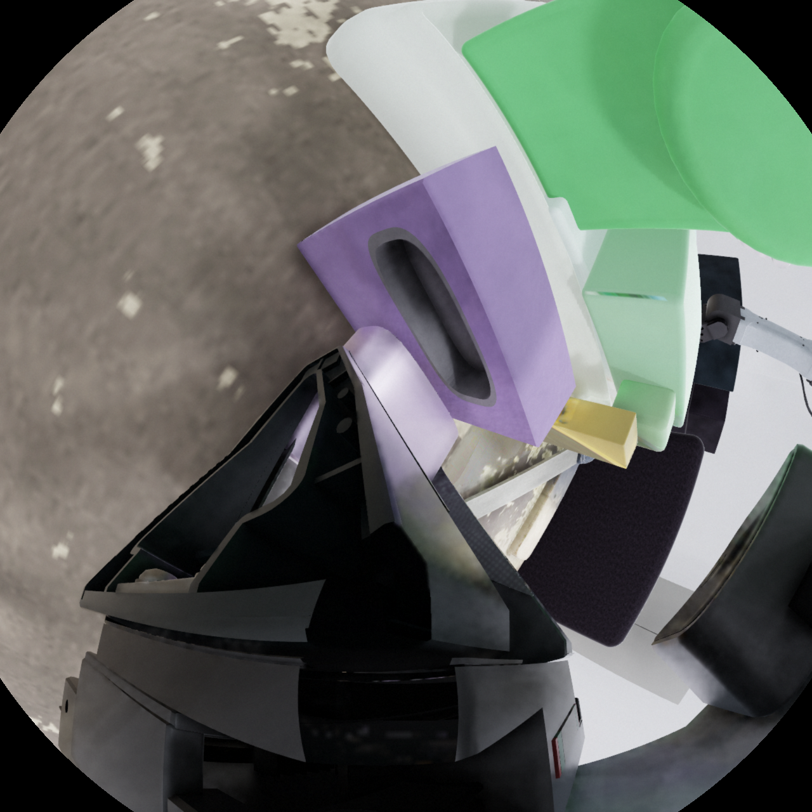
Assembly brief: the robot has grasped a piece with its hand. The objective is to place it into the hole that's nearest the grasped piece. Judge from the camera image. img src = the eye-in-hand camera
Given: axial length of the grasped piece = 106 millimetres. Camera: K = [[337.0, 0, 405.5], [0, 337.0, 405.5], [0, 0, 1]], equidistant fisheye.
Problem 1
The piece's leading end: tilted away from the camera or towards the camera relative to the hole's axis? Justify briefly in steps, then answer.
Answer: Leading end at [413, 385]
10 mm back along its center line: [398, 407]
If it were straight, that would be at [394, 406]
The difference has a component of 1.1 px towards the camera
At about 0.92 px/mm, that's 1.1 / 0.92 = 1.2 mm
Its tail end leans asin(1.2 / 10) = 7° that way, so its leading end points away from the camera
So: away

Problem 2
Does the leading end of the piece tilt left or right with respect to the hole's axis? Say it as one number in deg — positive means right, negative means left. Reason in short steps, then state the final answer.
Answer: Leading end at [413, 385]
10 mm back along its center line: [398, 407]
If it were straight, that would be at [394, 406]
The difference has a component of 3.7 px right
At about 3.09 px/mm, that's 3.7 / 3.09 = 1.2 mm
Its tail end leans asin(1.2 / 10) = 7° that way, so its leading end points left
So: -7

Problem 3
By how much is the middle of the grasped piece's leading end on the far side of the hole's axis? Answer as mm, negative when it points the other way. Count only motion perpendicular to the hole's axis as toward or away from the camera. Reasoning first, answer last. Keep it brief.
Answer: Leading end at [413, 385], hole at [436, 327]
Gap along the axis ≈ 8.9 mm
Pushed straight in, it lands at [430, 367]
Its miss has a component of 32.8 px away from the camera
Scale that way ≈ 1.51 px/mm
Offset = 32.8 / 1.51 = 21.7 mm
So: 21.7
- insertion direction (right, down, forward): [0.64, -0.70, 0.32]
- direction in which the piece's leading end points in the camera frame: [0.52, -0.75, 0.42]
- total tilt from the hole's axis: 10°
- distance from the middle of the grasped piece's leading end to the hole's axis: 22.9 mm
